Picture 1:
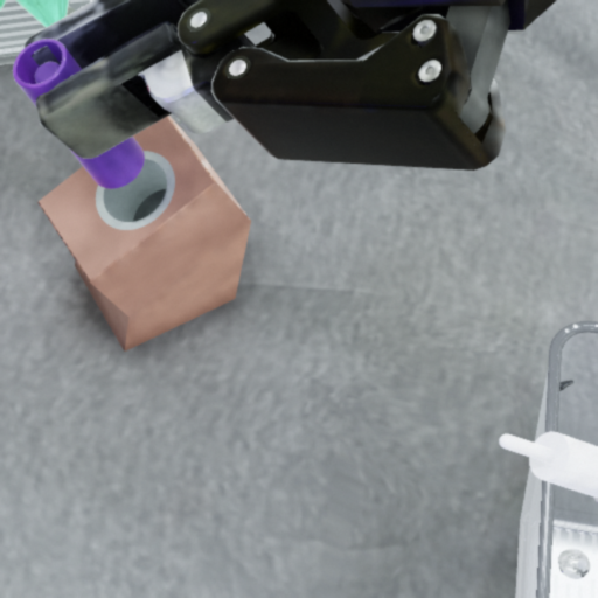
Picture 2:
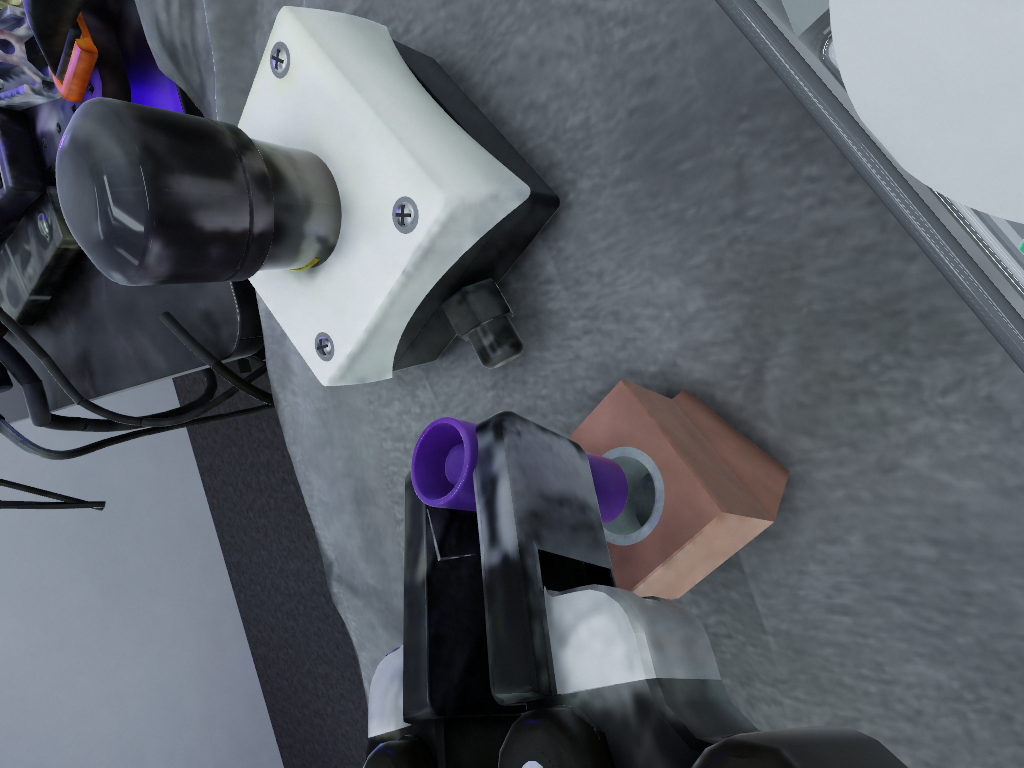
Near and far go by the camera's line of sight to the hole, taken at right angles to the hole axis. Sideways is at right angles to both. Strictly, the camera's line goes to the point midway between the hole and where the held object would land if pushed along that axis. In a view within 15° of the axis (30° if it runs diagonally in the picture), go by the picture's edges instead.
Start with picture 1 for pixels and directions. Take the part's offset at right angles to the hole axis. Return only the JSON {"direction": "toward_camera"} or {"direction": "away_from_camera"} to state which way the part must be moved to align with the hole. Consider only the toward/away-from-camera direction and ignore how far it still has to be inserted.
{"direction": "toward_camera"}
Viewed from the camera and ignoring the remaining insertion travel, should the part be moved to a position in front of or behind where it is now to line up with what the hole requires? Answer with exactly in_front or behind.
in_front
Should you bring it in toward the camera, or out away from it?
In toward the camera
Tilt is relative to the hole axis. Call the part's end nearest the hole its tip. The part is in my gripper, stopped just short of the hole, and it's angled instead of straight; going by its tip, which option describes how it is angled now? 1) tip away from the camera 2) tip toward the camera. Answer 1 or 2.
2
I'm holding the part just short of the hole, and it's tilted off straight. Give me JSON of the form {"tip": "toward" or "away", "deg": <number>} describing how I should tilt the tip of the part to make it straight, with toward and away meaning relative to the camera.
{"tip": "away", "deg": 3.2}
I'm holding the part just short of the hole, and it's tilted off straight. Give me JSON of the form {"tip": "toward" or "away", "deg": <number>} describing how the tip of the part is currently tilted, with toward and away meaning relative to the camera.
{"tip": "toward", "deg": 3.2}
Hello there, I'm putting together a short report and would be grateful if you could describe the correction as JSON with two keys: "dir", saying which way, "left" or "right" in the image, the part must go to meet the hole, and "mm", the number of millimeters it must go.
{"dir": "left", "mm": 1.5}
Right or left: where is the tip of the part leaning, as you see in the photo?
left
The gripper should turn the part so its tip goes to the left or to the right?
So the tip goes to the right.
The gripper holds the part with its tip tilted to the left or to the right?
The tip is tilted to the left.
